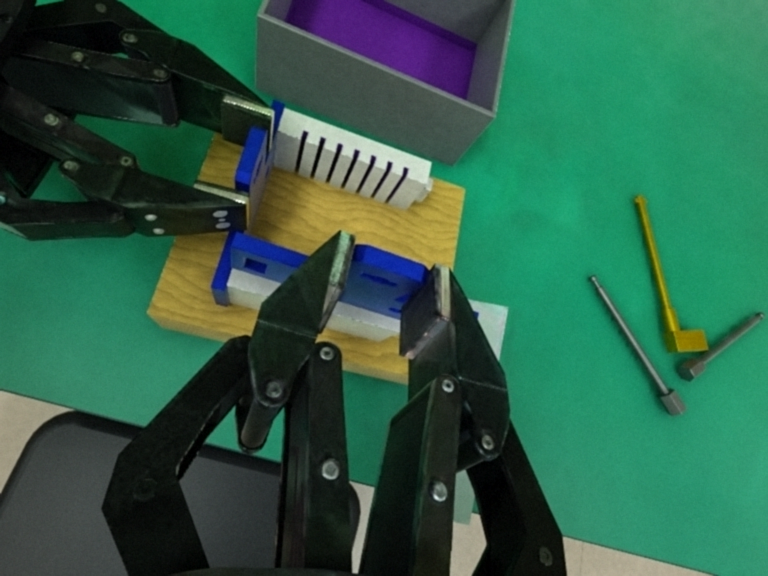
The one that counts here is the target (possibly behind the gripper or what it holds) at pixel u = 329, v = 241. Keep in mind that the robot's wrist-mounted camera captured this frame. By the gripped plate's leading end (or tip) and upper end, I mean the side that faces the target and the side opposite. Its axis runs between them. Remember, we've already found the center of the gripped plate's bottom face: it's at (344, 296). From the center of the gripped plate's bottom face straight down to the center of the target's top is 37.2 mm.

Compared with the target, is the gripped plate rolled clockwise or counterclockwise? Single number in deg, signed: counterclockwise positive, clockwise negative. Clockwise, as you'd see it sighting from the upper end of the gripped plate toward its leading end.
-2
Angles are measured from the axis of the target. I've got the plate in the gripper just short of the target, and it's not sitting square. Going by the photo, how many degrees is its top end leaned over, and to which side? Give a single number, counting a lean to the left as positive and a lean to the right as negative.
-2°
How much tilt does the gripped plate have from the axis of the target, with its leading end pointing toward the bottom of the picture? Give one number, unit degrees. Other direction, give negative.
-4
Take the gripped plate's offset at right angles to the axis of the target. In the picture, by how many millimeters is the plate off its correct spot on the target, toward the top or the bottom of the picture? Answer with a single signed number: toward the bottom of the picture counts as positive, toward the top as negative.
+40.0 mm
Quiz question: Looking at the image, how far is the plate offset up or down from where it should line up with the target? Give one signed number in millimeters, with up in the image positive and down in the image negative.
-40.0 mm
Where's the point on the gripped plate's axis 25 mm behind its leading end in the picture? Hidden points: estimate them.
(359, 286)
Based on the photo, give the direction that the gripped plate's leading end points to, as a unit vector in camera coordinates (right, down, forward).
[-0.32, 0.18, 0.93]
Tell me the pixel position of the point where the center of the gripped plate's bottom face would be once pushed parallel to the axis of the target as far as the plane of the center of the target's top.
(329, 312)
